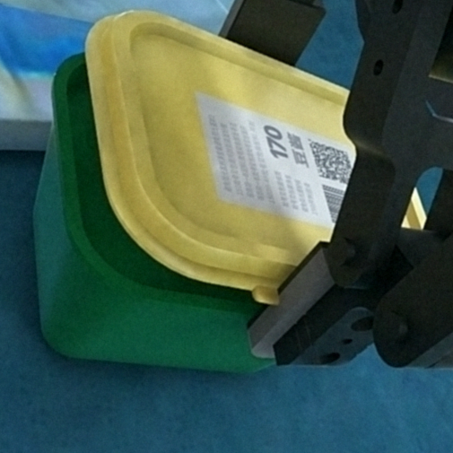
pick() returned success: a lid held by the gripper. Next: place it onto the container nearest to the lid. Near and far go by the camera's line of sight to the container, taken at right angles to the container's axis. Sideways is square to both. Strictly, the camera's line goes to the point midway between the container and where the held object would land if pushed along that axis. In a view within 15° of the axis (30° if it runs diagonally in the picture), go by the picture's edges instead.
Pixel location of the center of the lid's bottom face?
(276, 169)
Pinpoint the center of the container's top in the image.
(239, 191)
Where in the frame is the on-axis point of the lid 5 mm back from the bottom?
(288, 156)
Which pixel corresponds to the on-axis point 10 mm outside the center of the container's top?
(260, 167)
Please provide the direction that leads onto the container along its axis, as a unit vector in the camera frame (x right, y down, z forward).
[-0.53, 0.49, 0.69]
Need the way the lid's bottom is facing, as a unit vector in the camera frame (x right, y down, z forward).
[-0.54, 0.50, 0.68]
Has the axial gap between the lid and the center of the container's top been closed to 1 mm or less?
no
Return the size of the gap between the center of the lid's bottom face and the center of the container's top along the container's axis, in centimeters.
1.06 cm
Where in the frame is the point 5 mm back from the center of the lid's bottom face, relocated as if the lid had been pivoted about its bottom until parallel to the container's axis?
(288, 156)
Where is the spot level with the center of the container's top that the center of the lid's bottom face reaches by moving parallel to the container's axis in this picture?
(254, 194)
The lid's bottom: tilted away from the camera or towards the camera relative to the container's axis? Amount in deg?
towards, 1°
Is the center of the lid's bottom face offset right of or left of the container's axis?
right
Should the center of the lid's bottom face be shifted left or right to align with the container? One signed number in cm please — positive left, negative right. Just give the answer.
0.33
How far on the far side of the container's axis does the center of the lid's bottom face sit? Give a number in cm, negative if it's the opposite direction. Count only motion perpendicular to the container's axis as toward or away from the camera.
0.31
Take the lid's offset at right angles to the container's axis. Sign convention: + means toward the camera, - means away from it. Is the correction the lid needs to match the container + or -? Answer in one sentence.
The correction is +.
